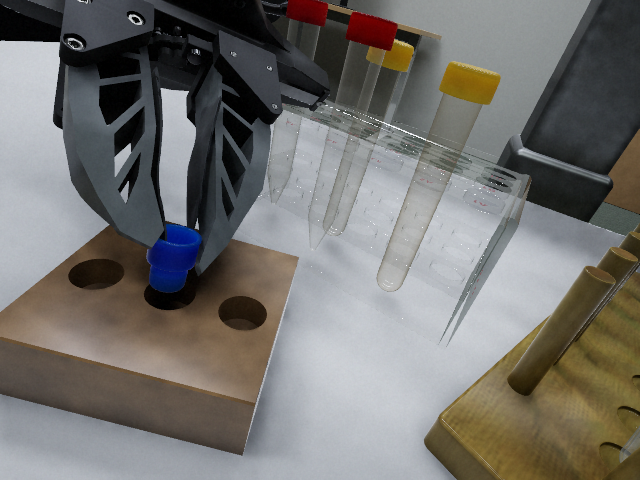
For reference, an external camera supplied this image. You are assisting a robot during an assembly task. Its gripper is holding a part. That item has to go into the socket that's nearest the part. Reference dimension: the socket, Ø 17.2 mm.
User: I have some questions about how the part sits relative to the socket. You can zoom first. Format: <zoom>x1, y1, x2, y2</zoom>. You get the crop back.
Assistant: <zoom>100, 200, 240, 340</zoom>
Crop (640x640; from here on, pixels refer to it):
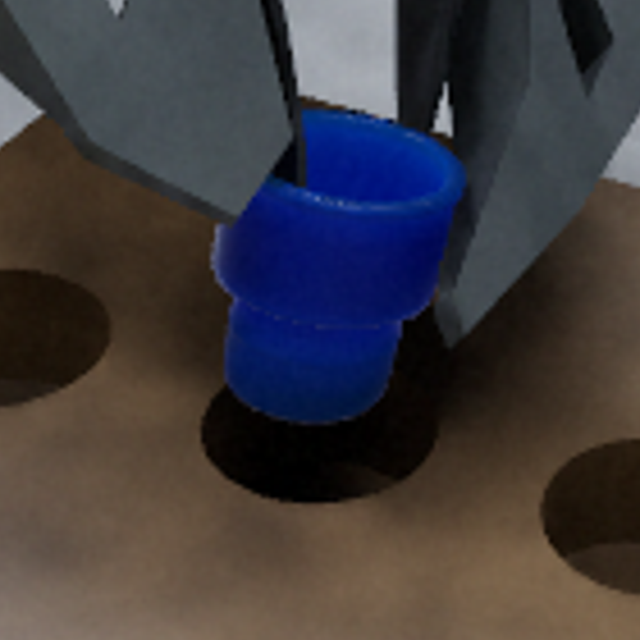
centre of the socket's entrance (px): (322, 425)
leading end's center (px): (303, 388)
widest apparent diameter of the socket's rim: 237 px
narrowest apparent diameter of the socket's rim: 149 px
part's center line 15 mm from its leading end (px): (338, 213)
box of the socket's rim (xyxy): [201, 354, 437, 503]
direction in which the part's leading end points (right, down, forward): [-0.30, 0.89, 0.34]
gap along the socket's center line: 5 mm
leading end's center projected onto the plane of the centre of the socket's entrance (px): (301, 433)
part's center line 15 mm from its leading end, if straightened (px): (310, 228)
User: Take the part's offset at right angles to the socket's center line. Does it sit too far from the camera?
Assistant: No.
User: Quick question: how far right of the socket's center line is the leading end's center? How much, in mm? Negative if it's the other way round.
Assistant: -1
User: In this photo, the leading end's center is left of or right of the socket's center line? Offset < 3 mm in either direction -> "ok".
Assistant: ok
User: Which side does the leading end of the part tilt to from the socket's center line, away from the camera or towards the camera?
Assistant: towards
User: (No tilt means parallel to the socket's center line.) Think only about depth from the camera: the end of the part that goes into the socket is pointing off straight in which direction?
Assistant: Toward the camera
